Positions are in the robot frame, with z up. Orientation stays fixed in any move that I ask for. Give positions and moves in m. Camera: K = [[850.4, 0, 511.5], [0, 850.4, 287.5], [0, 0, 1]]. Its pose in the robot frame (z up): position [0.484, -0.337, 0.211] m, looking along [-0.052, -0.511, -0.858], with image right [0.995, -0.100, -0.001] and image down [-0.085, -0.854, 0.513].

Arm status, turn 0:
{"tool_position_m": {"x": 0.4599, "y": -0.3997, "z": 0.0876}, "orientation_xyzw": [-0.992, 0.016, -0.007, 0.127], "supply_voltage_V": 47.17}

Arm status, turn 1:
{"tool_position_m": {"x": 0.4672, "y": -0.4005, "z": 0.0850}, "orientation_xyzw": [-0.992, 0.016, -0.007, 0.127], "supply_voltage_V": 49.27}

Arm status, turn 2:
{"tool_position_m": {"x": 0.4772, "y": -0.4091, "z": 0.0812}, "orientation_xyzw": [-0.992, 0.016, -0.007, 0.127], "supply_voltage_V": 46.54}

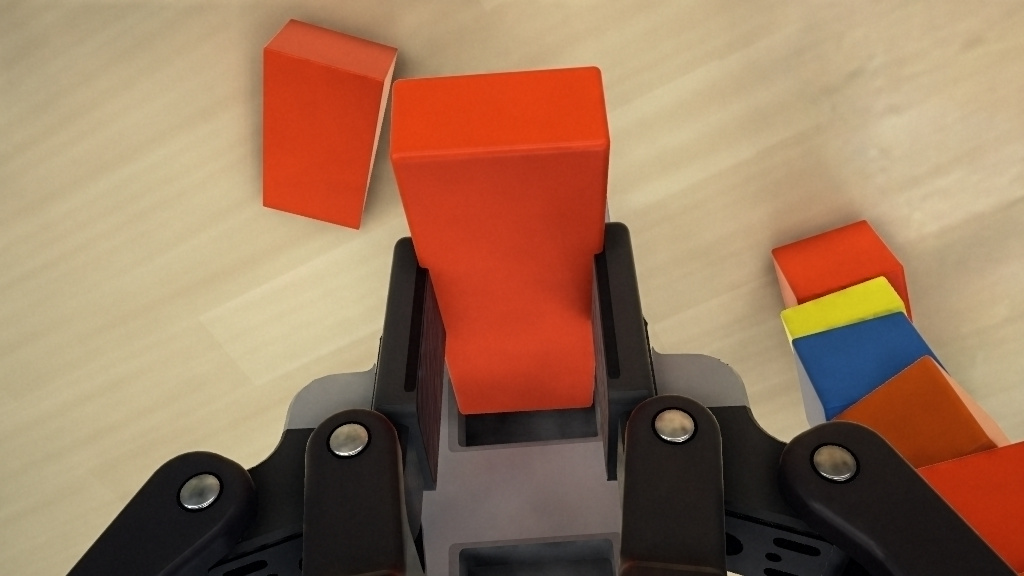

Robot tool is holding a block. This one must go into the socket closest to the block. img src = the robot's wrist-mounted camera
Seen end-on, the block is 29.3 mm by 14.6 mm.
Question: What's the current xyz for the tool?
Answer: {"x": 0.4772, "y": -0.4091, "z": 0.0812}

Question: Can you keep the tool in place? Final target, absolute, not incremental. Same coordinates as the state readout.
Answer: {"x": 0.4772, "y": -0.4091, "z": 0.0812}

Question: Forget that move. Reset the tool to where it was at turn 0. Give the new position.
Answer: {"x": 0.4599, "y": -0.3997, "z": 0.0876}

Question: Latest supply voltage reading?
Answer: 46.54 V

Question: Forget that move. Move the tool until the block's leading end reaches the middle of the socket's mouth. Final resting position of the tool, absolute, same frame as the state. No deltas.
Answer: {"x": 0.4772, "y": -0.4148, "z": 0.0831}
